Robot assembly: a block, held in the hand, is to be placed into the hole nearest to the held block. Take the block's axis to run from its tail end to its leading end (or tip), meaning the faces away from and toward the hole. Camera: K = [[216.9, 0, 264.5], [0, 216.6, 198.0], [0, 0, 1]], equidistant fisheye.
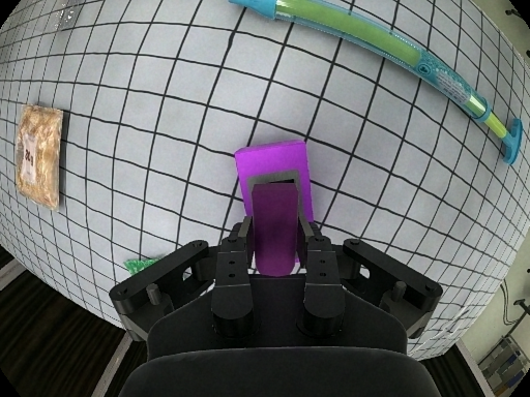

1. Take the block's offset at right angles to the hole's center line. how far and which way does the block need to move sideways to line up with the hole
4 mm right
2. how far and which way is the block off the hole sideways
4 mm left
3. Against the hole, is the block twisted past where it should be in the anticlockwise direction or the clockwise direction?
clockwise
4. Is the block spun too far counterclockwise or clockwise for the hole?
Clockwise
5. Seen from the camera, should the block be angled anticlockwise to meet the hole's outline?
Yes
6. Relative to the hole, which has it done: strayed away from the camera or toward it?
toward
